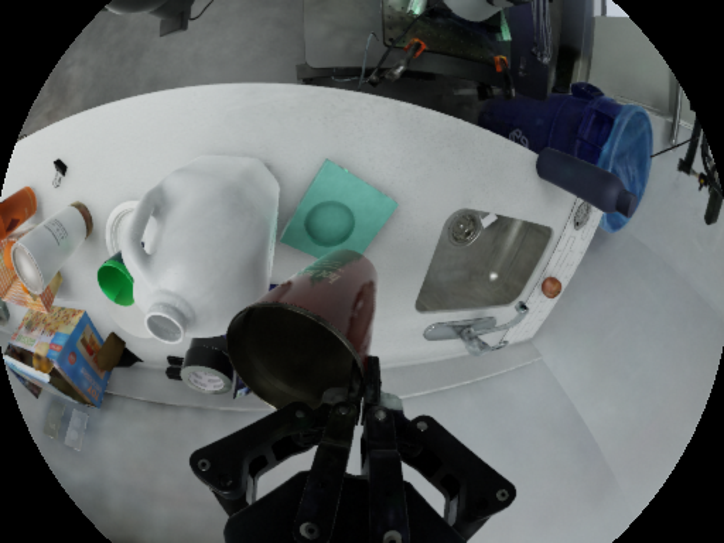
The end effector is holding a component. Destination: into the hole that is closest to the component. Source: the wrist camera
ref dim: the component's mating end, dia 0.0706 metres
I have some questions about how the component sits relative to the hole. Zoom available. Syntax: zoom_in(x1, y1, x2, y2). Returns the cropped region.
zoom_in(170, 100, 490, 420)
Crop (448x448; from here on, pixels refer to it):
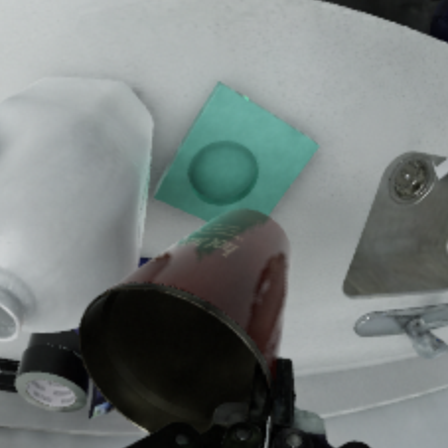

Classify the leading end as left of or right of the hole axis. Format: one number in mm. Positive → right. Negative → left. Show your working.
Leading end at (246, 253), hole at (223, 174)
Gap along the axis ≈ 139.1 mm
Pushed straight in, it lands at (223, 173)
Its miss has a component of 0.6 px right
Scale that way ≈ 0.94 px/mm
Offset = 0.6 / 0.94 = 0.6 mm
So: 0.6

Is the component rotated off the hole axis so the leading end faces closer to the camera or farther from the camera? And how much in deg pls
21 degrees farther

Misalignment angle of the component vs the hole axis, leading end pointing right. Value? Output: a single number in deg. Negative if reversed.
19
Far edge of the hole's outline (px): (231, 204)
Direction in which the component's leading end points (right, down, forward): [0.18, -0.34, 0.92]
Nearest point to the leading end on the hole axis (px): (245, 254)
